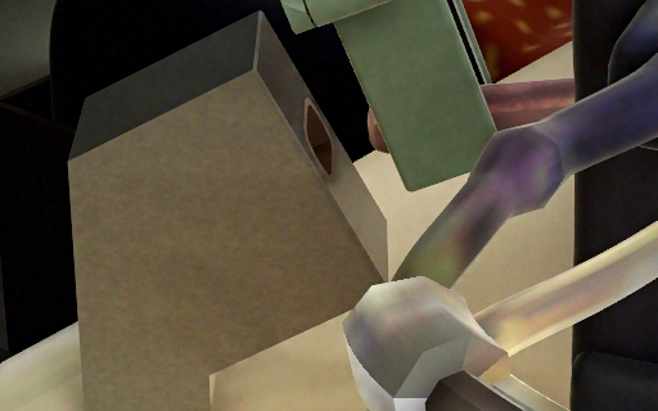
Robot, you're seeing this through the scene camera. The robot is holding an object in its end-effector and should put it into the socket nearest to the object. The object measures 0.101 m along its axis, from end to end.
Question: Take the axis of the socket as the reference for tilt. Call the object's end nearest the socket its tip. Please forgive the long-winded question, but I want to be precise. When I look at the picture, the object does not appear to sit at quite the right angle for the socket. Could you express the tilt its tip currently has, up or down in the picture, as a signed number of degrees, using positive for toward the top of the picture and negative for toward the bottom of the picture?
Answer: +20°

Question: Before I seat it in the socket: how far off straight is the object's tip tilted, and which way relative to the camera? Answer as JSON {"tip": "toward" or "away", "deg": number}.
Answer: {"tip": "toward", "deg": 11}

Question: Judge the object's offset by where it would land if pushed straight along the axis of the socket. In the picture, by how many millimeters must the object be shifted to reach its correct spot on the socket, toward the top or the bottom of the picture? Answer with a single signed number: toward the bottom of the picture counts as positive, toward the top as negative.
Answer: -1.9 mm

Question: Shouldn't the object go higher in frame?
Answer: Yes

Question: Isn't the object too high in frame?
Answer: No
